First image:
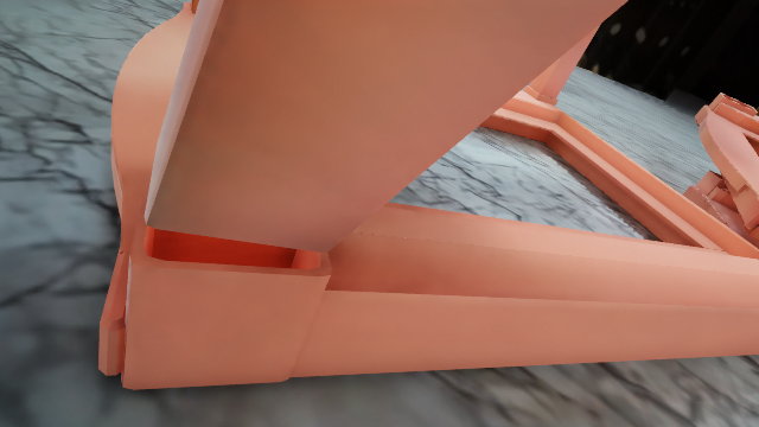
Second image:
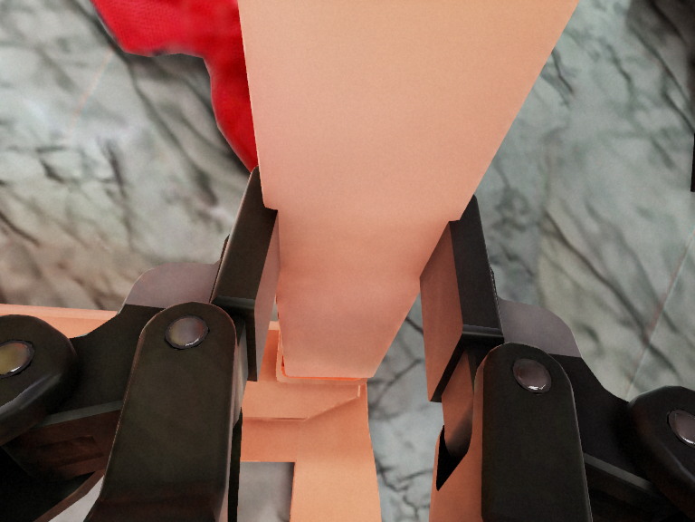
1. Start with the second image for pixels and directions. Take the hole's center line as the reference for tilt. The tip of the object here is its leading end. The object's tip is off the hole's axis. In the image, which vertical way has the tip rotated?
Down

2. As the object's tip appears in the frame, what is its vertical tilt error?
Tip tilted down

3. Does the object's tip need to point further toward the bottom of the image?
No

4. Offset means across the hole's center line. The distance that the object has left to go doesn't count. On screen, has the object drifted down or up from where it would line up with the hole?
Up

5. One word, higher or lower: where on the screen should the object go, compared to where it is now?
lower

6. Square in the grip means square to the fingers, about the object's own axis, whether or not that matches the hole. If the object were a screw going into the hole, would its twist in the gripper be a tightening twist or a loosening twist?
It would be a loosening twist of 6 degrees.

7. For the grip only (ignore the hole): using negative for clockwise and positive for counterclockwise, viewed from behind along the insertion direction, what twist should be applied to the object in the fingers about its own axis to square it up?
-6°

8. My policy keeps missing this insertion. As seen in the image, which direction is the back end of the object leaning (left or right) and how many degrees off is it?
Left, 5 degrees
